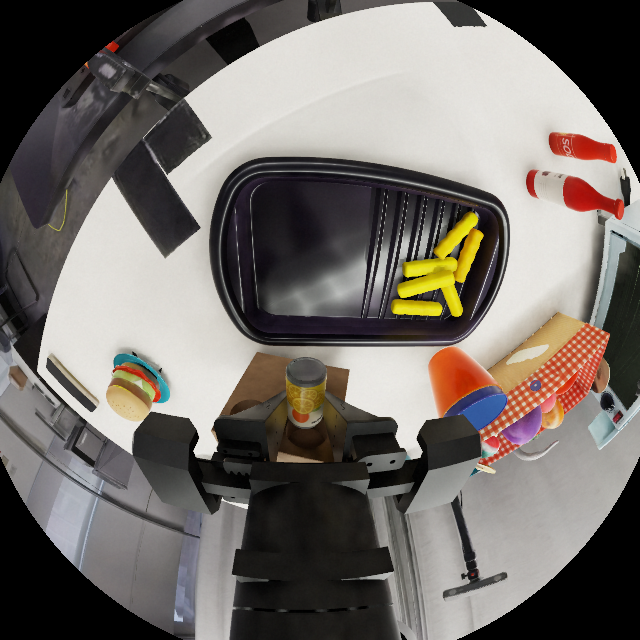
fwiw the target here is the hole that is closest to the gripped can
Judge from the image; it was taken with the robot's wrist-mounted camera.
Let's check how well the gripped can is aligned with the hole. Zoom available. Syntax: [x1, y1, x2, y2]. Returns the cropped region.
[250, 330, 370, 450]
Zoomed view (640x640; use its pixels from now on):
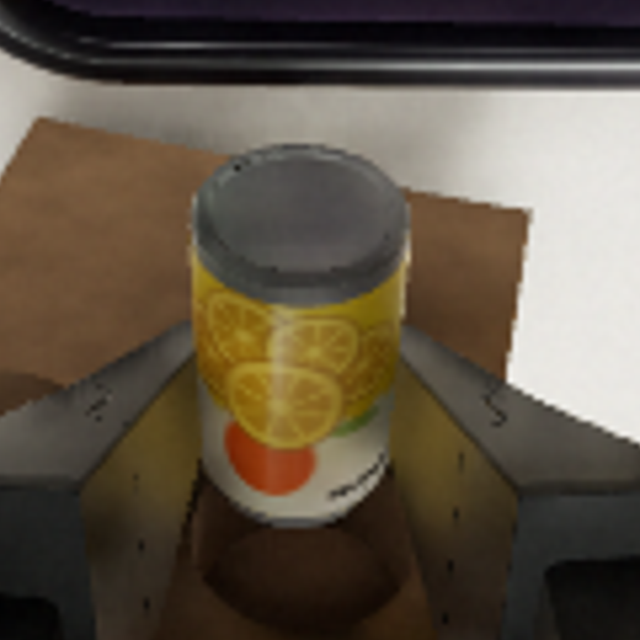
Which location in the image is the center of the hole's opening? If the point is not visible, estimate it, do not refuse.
[304, 532]
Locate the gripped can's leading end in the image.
[293, 469]
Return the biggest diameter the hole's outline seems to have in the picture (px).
227
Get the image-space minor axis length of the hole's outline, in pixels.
190
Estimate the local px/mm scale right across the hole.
6.8
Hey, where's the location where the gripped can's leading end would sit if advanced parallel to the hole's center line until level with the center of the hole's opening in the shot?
[293, 474]
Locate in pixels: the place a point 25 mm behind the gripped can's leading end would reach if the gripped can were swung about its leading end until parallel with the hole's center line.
[297, 371]
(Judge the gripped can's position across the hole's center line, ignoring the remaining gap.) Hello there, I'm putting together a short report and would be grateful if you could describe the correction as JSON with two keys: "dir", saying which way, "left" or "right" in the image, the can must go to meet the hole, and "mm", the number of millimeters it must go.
{"dir": "right", "mm": 2.0}
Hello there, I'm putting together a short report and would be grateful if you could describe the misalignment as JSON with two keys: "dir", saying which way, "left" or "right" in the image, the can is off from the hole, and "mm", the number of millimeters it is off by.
{"dir": "left", "mm": 2.0}
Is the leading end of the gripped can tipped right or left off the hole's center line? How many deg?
0°
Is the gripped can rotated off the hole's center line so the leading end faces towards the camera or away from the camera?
Towards
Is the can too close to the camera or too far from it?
Too far
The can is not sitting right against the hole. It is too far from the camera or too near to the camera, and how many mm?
Too far from the camera, by 10.5 mm.
